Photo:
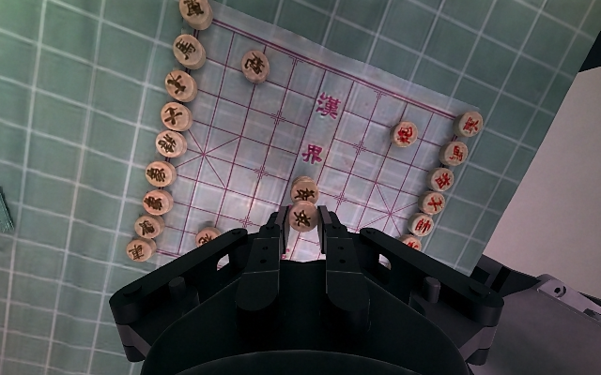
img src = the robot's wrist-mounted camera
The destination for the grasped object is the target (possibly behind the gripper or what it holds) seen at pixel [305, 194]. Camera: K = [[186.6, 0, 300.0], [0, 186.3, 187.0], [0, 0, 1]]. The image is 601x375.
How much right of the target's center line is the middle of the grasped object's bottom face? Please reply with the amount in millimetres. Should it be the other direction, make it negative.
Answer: -6
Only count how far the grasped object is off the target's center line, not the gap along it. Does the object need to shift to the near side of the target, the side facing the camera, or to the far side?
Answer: near
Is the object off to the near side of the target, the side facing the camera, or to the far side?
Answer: far
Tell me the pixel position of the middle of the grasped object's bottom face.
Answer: (303, 213)
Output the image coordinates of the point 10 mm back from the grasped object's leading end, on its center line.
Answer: (303, 218)
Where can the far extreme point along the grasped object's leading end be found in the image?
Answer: (307, 226)
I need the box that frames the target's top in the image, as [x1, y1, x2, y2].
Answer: [290, 180, 319, 208]
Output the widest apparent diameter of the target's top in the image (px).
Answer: 29 px
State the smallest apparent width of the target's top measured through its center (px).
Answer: 28 px
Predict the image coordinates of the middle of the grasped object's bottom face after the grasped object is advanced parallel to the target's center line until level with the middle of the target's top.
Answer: (303, 212)
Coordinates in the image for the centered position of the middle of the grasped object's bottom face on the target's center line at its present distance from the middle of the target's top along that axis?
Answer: (305, 195)
